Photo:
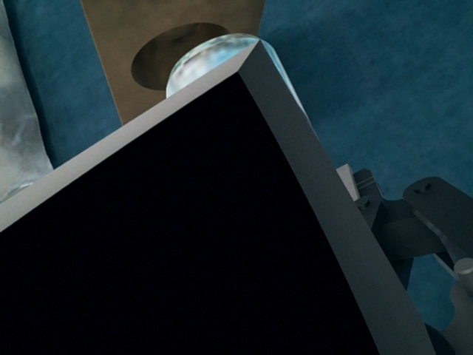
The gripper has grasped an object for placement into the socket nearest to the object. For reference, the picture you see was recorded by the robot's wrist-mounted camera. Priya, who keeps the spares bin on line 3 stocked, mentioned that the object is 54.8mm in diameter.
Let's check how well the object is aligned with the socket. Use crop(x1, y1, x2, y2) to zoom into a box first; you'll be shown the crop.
crop(90, 0, 350, 260)
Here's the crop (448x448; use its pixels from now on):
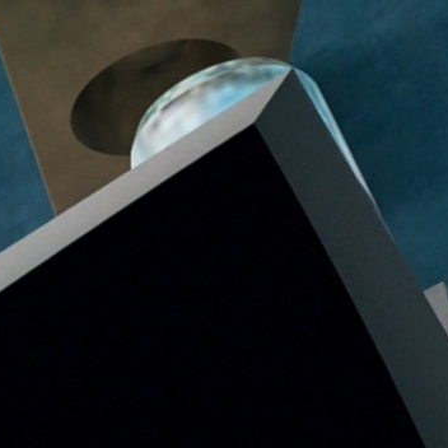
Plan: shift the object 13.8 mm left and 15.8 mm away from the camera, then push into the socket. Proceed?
Yes. It's already straight, so go ahead.
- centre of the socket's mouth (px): [161, 102]
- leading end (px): [217, 115]
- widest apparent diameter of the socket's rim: 185 px
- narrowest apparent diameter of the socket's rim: 102 px
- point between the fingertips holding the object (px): [339, 378]
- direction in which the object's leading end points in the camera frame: [-0.38, -0.89, 0.26]
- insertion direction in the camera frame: [-0.36, -0.89, 0.27]
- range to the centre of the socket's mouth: 24.0 cm
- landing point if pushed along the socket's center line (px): [193, 55]
